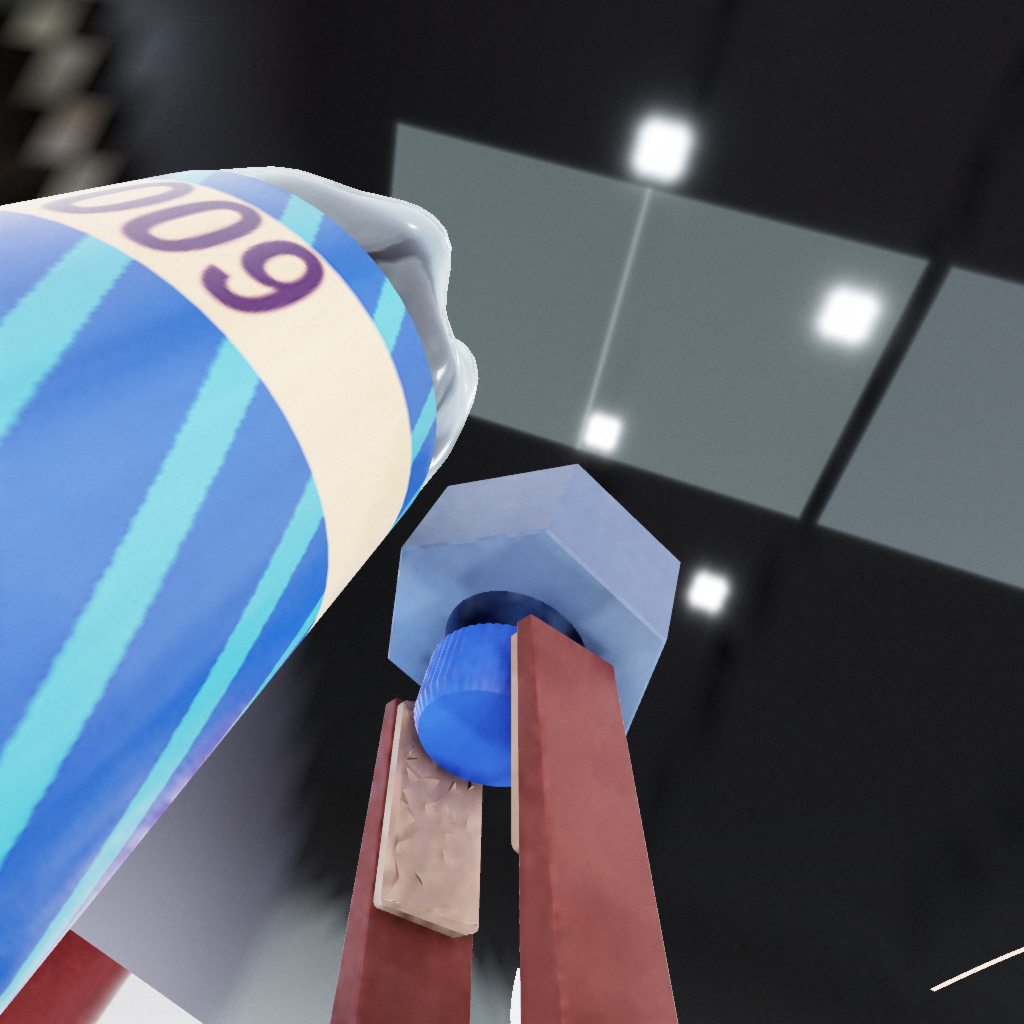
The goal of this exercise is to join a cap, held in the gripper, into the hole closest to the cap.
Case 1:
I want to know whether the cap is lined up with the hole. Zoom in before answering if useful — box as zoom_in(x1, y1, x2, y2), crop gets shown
zoom_in(350, 540, 620, 810)
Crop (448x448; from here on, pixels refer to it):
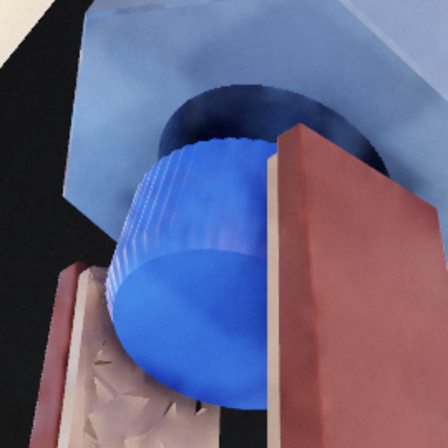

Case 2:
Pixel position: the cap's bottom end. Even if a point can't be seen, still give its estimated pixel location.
(252, 229)

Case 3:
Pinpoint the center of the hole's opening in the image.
(273, 184)

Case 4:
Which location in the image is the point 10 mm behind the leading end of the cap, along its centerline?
(237, 292)

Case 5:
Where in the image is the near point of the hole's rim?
(310, 98)

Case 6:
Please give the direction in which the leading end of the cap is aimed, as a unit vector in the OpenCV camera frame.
[0.16, -0.55, 0.82]

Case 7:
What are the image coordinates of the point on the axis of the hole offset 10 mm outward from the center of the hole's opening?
(249, 239)

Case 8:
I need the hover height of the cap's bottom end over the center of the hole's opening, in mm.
5.5

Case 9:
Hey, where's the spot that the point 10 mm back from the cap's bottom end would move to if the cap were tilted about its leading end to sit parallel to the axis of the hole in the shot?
(227, 288)

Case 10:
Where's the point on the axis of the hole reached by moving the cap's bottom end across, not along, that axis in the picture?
(260, 213)

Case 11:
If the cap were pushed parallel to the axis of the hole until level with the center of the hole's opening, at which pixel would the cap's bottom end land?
(265, 200)

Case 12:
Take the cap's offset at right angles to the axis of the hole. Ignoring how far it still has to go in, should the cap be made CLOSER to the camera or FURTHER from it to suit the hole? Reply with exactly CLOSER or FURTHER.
CLOSER

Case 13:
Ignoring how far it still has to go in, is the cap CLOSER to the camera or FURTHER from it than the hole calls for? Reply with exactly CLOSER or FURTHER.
FURTHER

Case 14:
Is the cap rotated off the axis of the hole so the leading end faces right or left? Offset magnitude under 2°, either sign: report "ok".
Left
